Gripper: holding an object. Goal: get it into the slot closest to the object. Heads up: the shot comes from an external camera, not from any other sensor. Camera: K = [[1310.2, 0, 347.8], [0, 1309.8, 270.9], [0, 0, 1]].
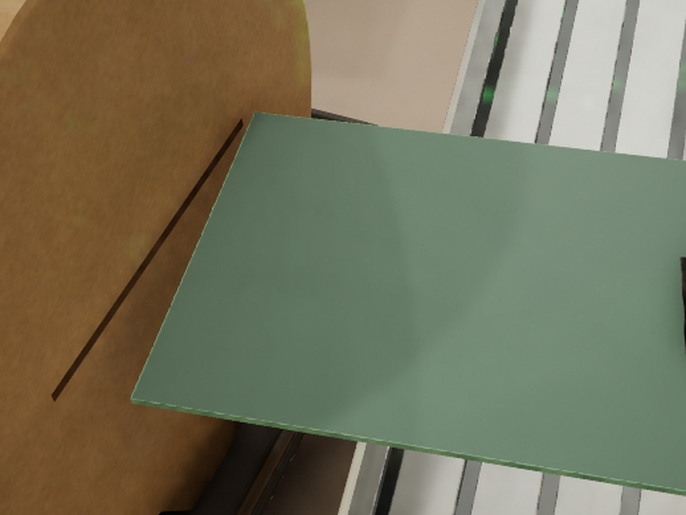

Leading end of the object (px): [198, 244]
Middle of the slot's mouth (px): [155, 249]
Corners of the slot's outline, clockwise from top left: [241, 117], [243, 125], [54, 402], [51, 395]
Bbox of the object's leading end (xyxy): [129, 111, 255, 403]
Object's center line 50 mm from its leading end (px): [436, 277]
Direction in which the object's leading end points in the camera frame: [-0.97, -0.13, 0.22]
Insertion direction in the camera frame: [-0.91, -0.28, 0.32]
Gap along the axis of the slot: 11.4 mm
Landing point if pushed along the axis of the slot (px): [150, 229]
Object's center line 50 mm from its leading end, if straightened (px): [423, 313]

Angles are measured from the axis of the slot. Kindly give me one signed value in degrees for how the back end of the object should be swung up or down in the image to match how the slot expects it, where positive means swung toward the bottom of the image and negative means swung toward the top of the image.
+9°

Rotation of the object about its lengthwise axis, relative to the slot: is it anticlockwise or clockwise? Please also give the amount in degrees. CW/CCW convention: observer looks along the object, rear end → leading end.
Clockwise, 2°

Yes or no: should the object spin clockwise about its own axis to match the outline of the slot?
No

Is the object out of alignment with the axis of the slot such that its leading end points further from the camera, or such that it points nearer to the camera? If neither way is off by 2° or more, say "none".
Nearer

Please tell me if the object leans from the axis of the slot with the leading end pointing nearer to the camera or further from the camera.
Nearer

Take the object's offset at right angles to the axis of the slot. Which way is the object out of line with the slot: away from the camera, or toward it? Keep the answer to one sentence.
It is out of line toward the camera.

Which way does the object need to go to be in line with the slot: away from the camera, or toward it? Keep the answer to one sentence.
It needs to go away from the camera.
